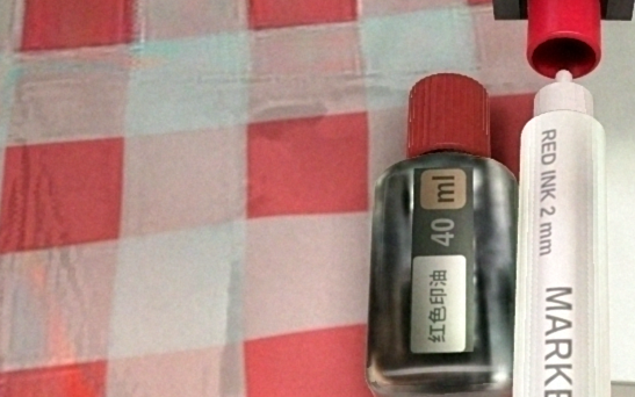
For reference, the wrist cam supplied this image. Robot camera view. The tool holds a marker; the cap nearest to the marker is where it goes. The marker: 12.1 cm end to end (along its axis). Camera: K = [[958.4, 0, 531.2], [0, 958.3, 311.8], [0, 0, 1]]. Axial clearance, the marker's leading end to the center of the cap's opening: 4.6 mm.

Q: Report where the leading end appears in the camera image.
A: [563, 72]

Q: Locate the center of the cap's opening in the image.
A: [564, 58]

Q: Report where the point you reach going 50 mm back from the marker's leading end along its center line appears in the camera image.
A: [562, 316]

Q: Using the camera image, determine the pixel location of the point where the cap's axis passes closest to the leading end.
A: [563, 79]

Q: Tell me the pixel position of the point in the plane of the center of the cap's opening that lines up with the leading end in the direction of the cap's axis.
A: [564, 51]

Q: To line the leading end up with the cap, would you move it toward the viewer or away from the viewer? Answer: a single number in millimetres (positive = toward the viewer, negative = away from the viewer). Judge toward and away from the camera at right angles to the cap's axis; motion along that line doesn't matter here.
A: -2.1

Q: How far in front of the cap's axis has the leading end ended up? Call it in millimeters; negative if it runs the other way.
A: 2.1

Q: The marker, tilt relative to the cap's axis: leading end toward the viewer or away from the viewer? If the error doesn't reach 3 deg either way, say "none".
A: Away

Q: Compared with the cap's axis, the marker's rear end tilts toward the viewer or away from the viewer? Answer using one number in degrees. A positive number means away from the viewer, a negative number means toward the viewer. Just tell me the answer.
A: -5
